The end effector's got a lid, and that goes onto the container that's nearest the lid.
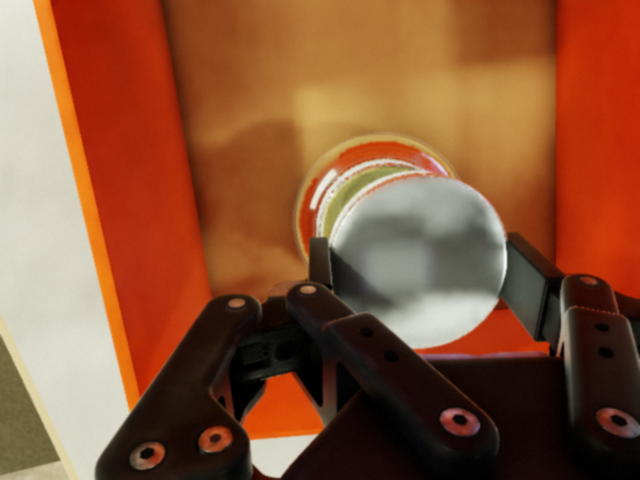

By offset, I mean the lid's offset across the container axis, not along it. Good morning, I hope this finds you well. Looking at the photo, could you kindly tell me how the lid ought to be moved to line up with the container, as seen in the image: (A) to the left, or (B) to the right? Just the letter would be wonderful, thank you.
A
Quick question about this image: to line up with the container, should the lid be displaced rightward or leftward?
It should be displaced leftward.
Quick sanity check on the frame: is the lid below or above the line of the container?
Below
